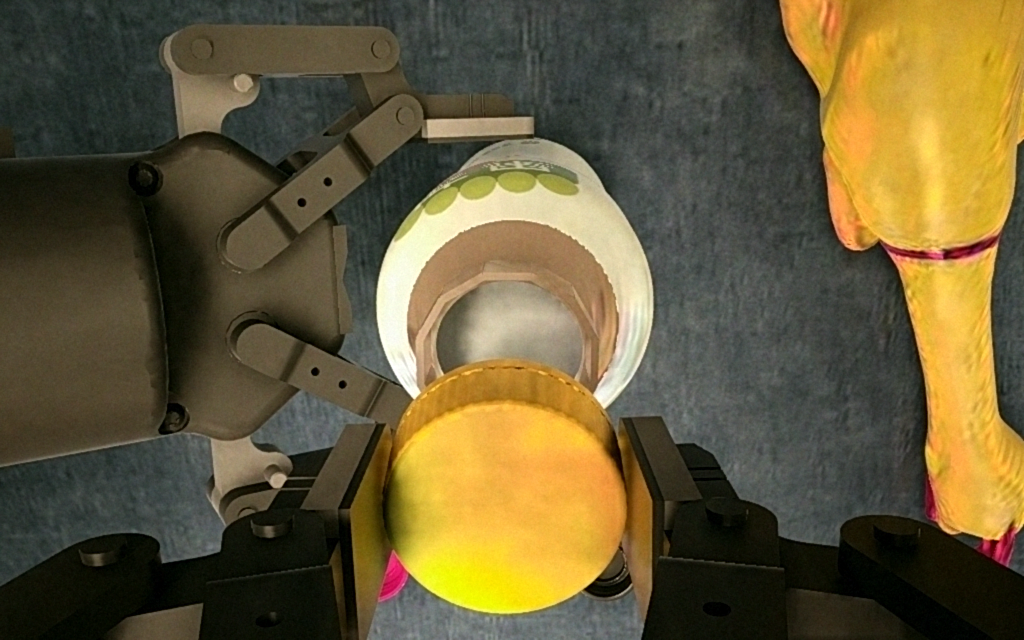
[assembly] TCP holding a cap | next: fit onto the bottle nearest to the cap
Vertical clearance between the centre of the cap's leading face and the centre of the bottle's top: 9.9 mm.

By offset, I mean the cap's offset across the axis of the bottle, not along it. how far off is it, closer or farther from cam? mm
farther, 15.0 mm

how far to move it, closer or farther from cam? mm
closer, 15.0 mm

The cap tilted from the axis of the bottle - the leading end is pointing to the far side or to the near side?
Near side

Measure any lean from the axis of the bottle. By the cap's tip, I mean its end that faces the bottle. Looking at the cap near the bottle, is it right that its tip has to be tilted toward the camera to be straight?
No
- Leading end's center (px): [506, 462]
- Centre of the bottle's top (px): [507, 362]
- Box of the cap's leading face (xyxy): [392, 357, 618, 558]
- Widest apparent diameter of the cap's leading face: 227 px
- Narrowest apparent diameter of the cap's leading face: 200 px
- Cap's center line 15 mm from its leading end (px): [504, 508]
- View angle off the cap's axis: 29.0°
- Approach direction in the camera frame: [0.01, -0.22, 0.98]
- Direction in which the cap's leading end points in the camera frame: [0.01, -0.35, 0.94]
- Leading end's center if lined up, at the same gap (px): [506, 378]
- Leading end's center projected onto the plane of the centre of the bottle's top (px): [506, 442]
